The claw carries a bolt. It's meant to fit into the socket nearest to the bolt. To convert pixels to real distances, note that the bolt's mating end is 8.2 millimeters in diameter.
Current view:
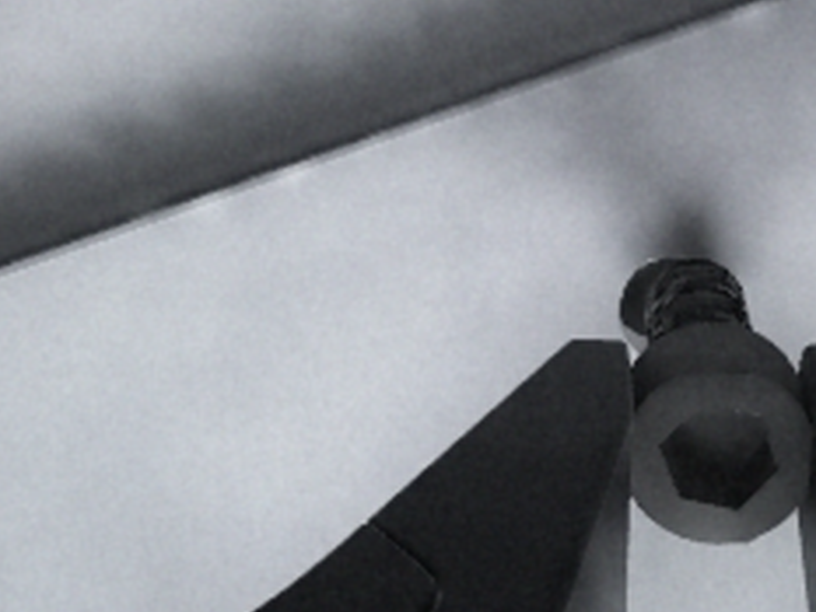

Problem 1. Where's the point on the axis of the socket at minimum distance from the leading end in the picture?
(678, 317)
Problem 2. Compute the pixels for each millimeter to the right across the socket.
11.7
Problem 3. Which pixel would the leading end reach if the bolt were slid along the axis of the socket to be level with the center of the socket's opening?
(687, 296)
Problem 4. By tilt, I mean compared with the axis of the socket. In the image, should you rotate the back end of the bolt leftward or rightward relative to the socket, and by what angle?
Rightward, 3°
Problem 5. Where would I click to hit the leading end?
(694, 303)
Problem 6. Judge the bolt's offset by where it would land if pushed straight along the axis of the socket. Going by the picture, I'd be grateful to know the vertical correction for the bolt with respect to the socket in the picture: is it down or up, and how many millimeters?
Down, 1.1 mm
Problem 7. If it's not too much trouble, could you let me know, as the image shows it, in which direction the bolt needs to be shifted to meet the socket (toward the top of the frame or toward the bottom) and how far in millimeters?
Toward the bottom of the frame, 1.1 mm
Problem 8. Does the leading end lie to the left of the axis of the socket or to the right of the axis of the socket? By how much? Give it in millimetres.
1.3 mm right
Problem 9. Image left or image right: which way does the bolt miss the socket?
Image right
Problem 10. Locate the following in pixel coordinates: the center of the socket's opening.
(672, 310)
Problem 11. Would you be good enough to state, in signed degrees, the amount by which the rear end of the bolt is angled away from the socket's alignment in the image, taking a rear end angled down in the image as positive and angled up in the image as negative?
+13°
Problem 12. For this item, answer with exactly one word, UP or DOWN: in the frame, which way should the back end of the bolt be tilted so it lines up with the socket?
UP
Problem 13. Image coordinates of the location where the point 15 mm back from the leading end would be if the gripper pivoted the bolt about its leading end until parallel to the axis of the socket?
(718, 330)
